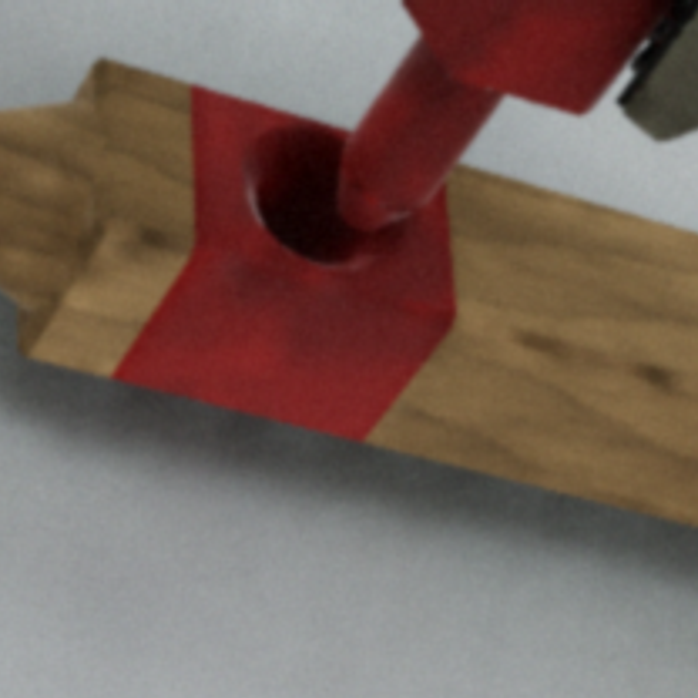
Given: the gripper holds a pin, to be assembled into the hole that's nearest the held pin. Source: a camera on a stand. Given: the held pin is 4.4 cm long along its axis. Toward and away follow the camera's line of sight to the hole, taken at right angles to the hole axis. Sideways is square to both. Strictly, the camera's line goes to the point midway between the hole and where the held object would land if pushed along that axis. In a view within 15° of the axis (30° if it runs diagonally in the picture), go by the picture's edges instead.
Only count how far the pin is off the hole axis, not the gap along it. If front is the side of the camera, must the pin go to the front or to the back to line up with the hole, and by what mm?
To the back, 2.2 mm.
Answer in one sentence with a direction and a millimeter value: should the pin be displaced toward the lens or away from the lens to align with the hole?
It should be displaced 2.2 mm away from the lens.
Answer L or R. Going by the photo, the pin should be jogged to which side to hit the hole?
L
